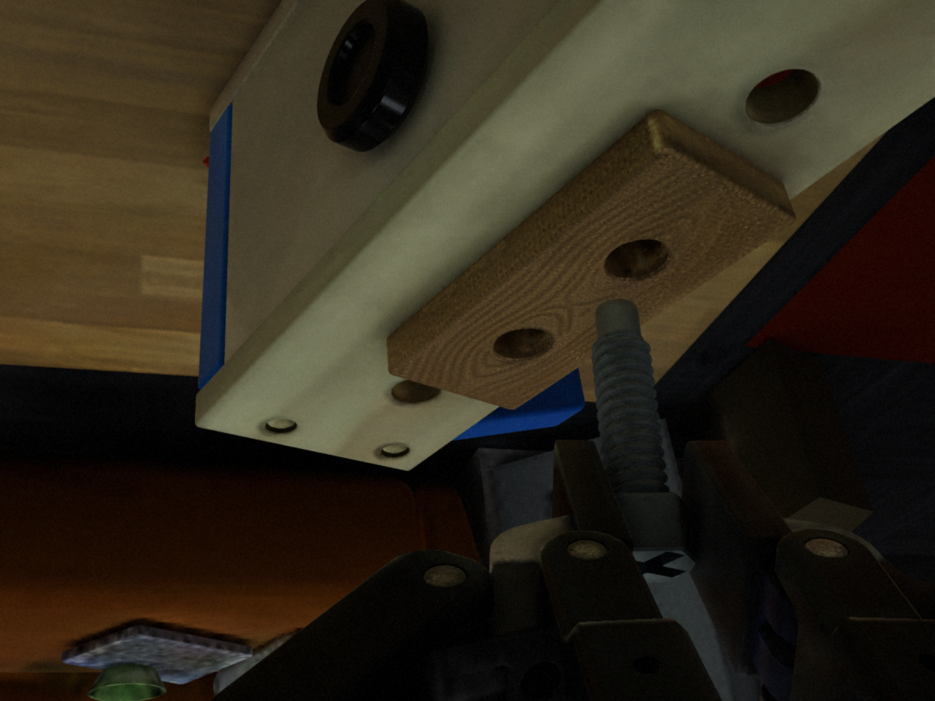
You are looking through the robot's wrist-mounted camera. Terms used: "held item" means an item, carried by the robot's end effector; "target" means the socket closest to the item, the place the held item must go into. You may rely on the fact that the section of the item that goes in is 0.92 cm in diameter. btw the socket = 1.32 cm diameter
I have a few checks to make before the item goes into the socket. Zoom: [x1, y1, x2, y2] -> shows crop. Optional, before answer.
[440, 210, 710, 480]
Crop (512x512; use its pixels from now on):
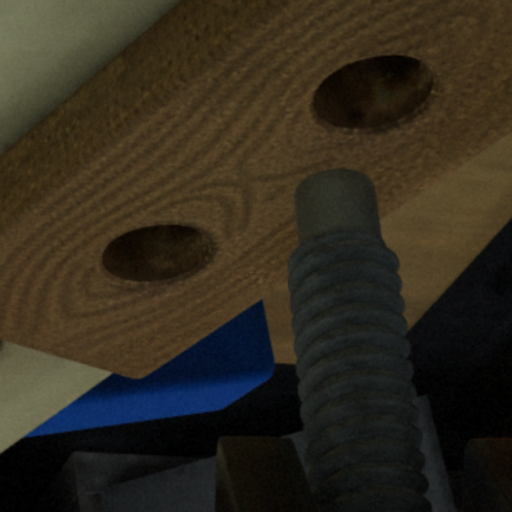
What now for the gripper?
Swing the item's back end 5 deg right, pivoting on its leading end. Move the item 6 mm right and 4 mm farther from the camera. Then slide it straight in.
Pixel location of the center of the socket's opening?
x=374, y=96
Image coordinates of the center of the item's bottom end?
x=333, y=189
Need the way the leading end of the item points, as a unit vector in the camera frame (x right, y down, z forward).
[-0.01, -0.85, 0.53]
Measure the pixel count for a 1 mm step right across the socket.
9.4
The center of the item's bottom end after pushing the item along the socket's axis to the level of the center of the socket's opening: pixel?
x=310, y=88
